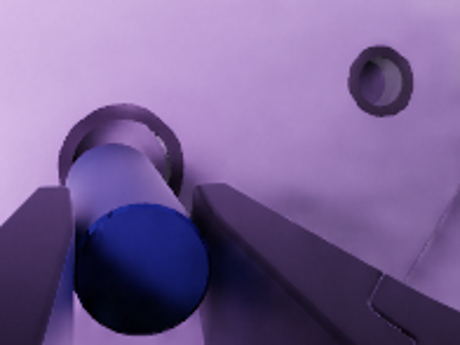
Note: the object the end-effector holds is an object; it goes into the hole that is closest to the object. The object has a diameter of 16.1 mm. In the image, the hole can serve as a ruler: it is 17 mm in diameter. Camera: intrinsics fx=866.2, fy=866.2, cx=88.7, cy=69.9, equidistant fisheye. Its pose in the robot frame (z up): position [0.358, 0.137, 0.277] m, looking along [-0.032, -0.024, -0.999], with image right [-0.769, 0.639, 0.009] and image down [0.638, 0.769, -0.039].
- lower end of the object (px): [112, 189]
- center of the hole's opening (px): [121, 169]
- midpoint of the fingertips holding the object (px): [121, 223]
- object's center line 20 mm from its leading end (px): [122, 215]

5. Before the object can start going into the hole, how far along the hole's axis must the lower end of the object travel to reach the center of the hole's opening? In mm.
Unclear when looking along the axis: probably 0 to 11 mm. A side view would help.
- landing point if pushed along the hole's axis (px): [112, 188]

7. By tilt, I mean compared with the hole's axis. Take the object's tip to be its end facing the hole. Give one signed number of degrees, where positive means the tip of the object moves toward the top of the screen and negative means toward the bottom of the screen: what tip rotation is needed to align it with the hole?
-5

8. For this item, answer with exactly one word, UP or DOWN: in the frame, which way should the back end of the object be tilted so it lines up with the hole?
UP

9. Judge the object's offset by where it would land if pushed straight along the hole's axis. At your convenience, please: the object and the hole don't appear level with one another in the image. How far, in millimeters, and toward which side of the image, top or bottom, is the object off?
Toward the bottom, 3.3 mm

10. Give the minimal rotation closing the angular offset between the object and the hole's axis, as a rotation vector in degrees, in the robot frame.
[5, -2, 0]

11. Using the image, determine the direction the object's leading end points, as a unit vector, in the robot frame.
[-0.03, -0.09, -0.99]

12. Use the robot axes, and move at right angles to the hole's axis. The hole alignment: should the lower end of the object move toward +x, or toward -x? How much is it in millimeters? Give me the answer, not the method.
3.3 mm -x

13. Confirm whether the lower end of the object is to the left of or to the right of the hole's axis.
left

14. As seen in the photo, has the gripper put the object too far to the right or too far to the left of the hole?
It has put it too far to the left.

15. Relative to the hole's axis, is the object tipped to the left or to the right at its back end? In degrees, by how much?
2 degrees right

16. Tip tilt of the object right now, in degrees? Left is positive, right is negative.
+2°
